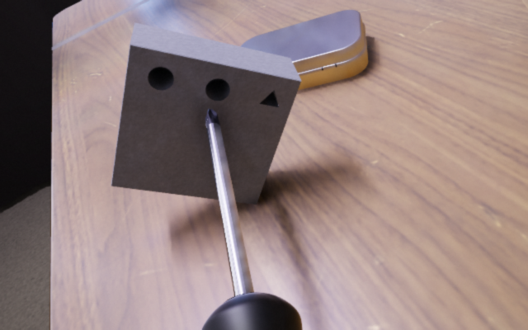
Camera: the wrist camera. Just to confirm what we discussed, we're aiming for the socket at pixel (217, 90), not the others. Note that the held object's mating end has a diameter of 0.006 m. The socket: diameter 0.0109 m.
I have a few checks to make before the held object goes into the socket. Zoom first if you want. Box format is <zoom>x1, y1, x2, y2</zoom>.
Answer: <zoom>150, 50, 250, 150</zoom>
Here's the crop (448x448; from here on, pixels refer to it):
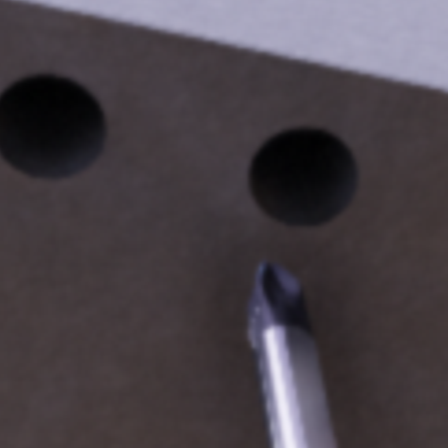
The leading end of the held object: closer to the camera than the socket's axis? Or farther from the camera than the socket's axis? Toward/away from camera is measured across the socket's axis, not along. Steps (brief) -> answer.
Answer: Leading end at (268, 267), socket at (303, 178)
Gap along the axis ≈ 2.6 mm
Pushed straight in, it lands at (267, 254)
Its miss has a component of 72.2 px farther from the camera
Scale that way ≈ 8.9 px/mm
Offset = 72.2 / 8.9 = 8.1 mm
So: Farther
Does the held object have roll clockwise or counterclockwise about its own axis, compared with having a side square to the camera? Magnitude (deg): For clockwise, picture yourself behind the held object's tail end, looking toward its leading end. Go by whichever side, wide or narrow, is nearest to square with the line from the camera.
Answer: 21° clockwise
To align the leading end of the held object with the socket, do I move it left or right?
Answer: Right
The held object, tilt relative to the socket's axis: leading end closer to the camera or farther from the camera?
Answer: Closer
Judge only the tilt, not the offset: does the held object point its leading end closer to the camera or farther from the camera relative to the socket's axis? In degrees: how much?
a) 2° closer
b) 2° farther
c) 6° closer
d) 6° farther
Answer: c
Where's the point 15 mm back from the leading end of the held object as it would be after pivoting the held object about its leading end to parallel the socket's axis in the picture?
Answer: (277, 344)
